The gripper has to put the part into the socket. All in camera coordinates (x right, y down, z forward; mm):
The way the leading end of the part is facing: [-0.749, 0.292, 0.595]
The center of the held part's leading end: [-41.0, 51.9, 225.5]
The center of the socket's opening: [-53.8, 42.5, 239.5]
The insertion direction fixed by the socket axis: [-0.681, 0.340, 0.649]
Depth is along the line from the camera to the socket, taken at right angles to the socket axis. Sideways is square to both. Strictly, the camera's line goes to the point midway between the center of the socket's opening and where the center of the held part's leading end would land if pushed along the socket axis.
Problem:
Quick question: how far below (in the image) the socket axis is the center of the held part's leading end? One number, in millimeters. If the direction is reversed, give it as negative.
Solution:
14.9

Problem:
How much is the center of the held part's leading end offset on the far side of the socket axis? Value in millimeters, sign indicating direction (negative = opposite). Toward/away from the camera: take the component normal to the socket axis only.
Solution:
-3.7

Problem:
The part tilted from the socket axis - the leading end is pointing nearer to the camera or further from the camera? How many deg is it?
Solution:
4 degrees nearer

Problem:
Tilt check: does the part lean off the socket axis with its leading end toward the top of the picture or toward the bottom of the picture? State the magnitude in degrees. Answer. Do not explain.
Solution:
4 degrees up
